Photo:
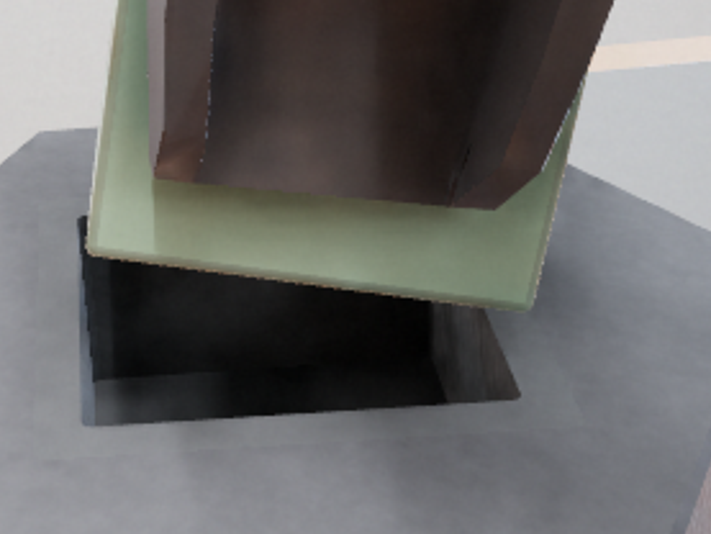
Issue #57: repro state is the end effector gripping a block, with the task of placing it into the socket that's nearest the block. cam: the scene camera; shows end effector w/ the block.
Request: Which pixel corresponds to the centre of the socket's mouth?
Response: [273, 296]
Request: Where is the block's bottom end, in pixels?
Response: [289, 203]
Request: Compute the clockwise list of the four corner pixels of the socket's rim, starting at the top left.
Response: [77, 215], [432, 187], [523, 399], [81, 428]
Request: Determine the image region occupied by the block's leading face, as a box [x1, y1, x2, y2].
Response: [84, 112, 532, 319]
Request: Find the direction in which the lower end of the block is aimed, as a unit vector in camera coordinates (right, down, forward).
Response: [-0.09, 0.94, 0.34]
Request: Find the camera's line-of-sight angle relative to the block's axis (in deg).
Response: 68 degrees
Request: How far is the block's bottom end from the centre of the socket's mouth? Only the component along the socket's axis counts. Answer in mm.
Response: 9.3 mm
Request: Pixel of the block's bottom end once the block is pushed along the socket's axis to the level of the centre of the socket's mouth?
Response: [293, 310]
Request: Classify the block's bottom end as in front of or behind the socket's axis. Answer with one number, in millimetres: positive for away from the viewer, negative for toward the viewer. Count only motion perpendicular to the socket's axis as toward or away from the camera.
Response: -2.0
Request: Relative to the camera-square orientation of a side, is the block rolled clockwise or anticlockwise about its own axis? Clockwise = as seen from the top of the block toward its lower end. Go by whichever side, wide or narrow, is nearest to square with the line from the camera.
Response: anticlockwise
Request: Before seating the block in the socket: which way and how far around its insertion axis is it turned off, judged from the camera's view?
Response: clockwise 3°
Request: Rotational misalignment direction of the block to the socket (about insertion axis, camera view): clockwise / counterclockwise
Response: clockwise
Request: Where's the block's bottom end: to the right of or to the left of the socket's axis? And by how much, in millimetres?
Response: right, 1.5 mm
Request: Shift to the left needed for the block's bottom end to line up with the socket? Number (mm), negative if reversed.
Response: 1.5
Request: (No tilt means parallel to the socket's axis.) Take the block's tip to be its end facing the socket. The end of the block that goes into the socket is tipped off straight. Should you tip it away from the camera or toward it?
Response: away
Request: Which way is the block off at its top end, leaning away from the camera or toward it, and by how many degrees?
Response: Away from the camera, 7°
